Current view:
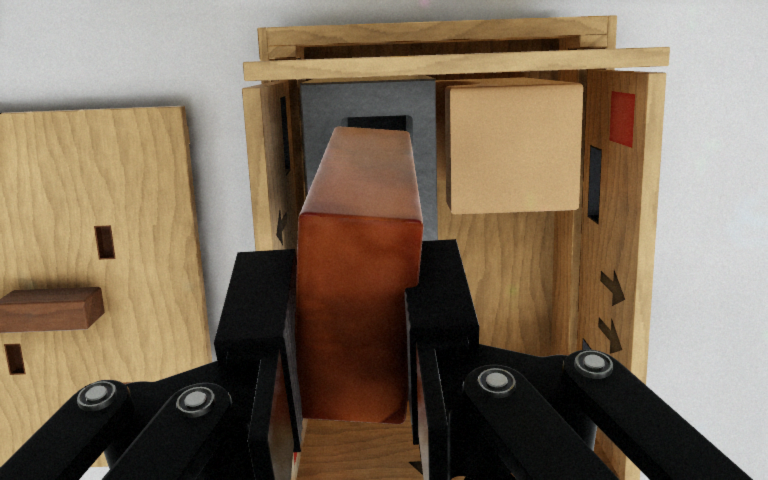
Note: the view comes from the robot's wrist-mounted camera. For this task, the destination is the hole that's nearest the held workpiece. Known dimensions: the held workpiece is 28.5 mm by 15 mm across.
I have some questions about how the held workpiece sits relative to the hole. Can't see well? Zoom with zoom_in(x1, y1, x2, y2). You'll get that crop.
zoom_in(160, 0, 530, 370)
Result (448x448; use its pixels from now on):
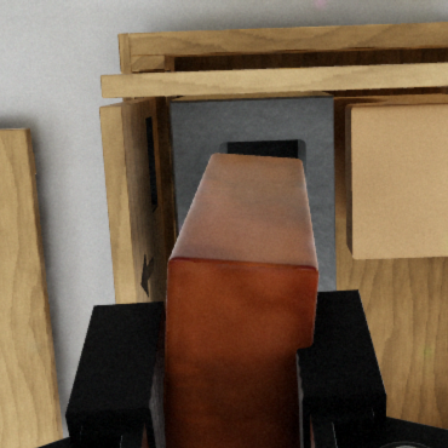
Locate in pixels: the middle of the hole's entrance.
(265, 219)
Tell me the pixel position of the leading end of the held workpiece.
(251, 238)
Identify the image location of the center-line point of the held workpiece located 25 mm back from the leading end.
(246, 287)
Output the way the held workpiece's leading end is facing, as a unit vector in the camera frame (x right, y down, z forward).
[0.01, -0.33, 0.94]
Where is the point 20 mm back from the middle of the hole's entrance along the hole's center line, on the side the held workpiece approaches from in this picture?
(265, 240)
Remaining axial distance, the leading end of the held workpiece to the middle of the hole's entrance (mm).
Can't tell exactly from nearly end-on: roughly 12 to 29 mm. A look from the side would help.
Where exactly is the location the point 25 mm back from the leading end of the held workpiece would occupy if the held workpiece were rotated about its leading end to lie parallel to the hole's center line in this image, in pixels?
(249, 273)
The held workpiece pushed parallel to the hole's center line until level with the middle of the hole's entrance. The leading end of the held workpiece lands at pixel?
(252, 220)
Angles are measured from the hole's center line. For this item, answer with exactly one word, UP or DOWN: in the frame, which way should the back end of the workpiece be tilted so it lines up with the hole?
UP
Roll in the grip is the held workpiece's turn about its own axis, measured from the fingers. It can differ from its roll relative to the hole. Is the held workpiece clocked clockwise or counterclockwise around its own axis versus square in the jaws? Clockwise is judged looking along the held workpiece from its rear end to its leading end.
Clockwise
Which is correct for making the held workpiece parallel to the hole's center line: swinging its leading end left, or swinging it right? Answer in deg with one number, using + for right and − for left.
-1.1
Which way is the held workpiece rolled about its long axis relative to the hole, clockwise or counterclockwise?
Clockwise
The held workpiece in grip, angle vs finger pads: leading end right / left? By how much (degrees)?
2.4° right
